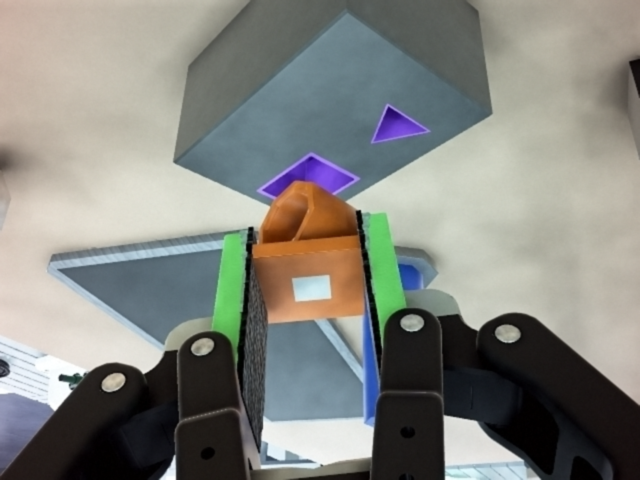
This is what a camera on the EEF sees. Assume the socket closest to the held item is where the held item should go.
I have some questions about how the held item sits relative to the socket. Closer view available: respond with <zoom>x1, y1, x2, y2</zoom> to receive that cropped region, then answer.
<zoom>190, 40, 500, 350</zoom>
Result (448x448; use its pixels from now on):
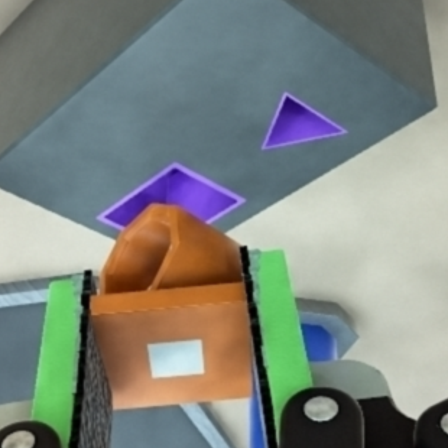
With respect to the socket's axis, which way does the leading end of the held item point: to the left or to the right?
Left
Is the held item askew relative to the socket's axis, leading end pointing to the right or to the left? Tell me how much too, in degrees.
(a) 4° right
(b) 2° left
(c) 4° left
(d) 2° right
c
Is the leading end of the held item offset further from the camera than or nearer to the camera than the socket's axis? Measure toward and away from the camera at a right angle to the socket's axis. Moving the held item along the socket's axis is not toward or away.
Nearer
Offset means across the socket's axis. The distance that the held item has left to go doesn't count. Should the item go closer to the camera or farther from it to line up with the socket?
Farther
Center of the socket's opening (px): (169, 209)
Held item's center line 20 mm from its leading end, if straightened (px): (165, 321)
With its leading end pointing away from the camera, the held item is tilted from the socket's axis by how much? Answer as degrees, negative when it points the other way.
15
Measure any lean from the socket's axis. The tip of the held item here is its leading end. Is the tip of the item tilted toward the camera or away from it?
away
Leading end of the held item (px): (168, 237)
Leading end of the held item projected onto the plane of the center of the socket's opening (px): (170, 187)
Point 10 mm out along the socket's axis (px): (168, 247)
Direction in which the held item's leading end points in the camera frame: [-0.06, -0.72, 0.69]
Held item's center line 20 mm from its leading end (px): (173, 306)
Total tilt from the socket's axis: 15°
